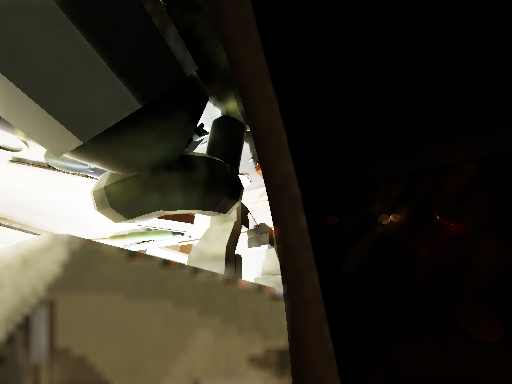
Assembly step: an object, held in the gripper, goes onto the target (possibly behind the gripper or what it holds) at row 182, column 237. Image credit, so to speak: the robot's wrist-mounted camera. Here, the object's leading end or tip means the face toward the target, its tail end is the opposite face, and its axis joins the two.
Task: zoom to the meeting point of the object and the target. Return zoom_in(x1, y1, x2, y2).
zoom_in(180, 150, 280, 250)
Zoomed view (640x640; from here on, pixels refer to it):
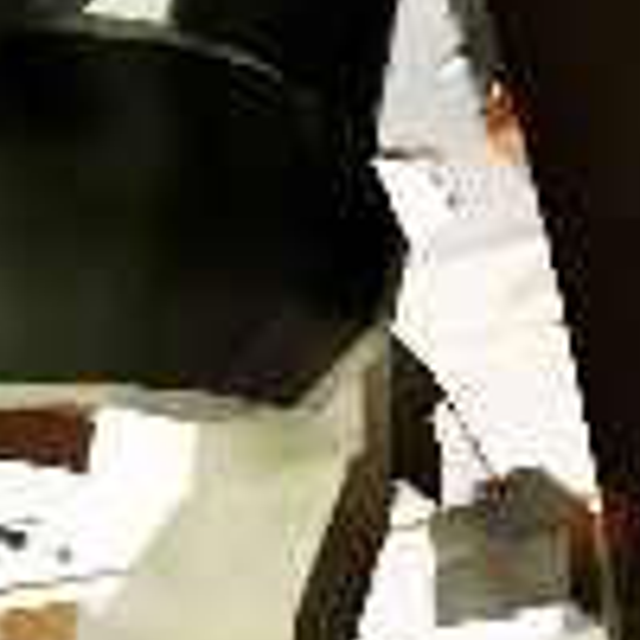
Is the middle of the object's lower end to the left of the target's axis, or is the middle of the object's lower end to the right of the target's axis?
right
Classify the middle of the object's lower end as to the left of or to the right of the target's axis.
right
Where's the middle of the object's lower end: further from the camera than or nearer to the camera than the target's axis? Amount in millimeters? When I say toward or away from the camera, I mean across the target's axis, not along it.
further, 0.7 mm
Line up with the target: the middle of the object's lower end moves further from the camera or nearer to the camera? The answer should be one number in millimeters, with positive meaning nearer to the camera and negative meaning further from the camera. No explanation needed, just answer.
0.7
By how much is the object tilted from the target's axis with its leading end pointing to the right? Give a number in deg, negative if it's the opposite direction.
-1.3
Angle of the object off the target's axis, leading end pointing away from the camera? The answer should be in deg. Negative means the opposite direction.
1.3
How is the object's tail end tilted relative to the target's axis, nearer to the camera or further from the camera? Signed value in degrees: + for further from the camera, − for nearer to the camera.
-1.3
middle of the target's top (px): [367, 207]
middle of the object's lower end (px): [401, 441]
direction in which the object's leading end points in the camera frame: [-0.06, -0.82, 0.57]
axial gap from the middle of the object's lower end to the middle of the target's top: 32.0 mm
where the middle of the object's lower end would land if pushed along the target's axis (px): [403, 211]
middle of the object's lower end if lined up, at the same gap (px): [361, 438]
